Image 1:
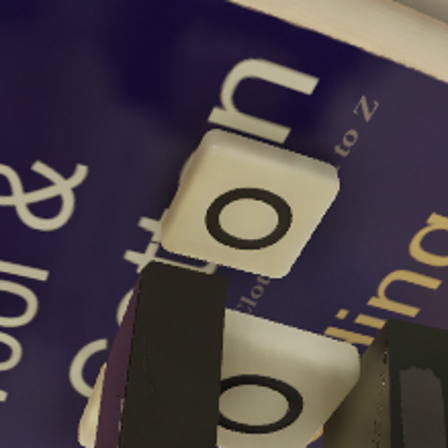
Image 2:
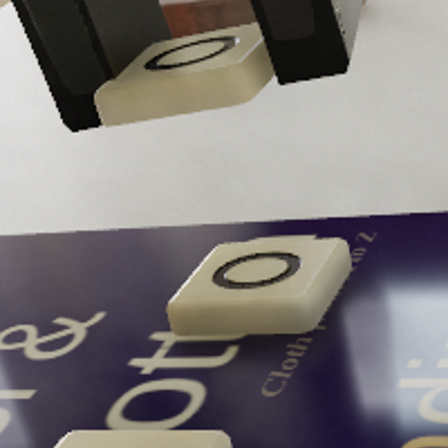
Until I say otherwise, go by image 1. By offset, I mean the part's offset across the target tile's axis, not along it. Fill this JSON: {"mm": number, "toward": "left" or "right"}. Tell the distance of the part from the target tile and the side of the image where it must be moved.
{"mm": 2.0, "toward": "right"}
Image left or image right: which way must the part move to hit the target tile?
Image right
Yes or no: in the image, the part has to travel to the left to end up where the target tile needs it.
No
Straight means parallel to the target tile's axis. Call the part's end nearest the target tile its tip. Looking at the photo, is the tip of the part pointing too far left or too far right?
It's pointing too far right.
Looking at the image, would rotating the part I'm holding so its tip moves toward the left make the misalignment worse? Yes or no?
No
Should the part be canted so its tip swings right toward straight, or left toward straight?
Left
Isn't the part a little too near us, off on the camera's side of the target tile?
No
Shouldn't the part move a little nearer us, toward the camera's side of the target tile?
Yes
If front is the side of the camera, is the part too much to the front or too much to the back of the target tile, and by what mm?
Too much to the back, 2.5 mm.
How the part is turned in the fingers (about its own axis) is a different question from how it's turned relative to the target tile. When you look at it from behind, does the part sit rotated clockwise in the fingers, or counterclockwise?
clockwise
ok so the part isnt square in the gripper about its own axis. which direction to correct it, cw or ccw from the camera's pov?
ccw
